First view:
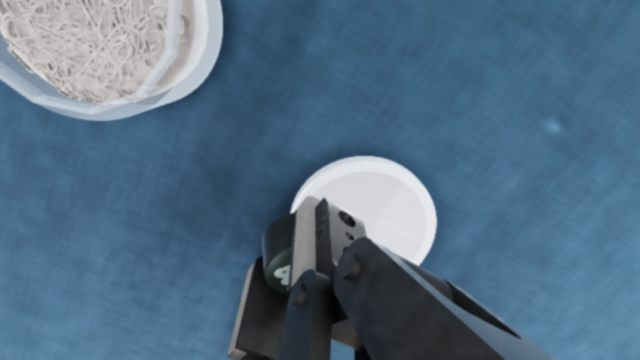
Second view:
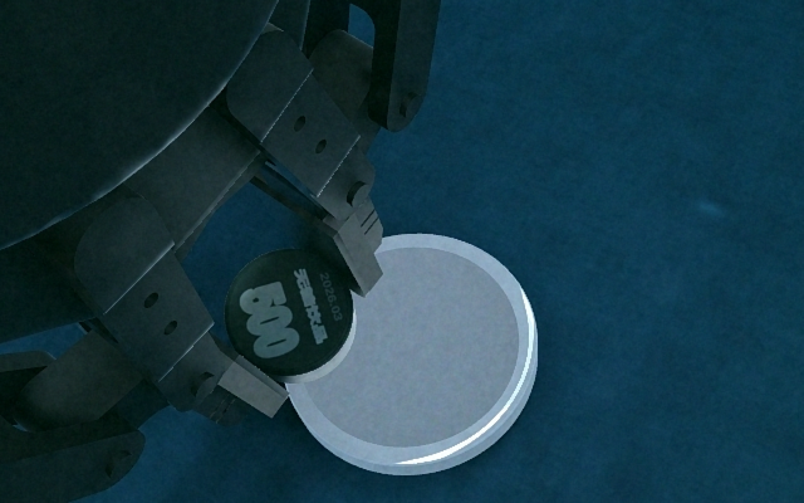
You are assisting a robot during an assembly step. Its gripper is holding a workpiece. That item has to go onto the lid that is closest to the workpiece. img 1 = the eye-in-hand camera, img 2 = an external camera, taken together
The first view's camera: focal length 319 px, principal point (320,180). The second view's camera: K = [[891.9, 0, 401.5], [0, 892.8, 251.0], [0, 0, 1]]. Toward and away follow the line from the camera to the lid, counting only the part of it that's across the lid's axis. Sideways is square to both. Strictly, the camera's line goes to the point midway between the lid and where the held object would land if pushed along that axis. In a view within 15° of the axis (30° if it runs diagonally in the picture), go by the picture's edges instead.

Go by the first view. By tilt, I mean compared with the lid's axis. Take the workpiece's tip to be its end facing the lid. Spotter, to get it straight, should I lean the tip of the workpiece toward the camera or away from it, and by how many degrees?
Away from the camera, 18°
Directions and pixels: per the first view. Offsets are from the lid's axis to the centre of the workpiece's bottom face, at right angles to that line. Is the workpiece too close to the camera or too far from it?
Too close
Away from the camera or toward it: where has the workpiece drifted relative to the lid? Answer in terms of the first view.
Toward it
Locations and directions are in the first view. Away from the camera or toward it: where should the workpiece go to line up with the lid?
Away from it
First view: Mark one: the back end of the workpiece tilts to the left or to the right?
right
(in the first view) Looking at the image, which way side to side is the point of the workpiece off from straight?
Left
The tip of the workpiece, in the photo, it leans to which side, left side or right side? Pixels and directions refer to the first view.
left
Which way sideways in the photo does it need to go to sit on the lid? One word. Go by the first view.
right
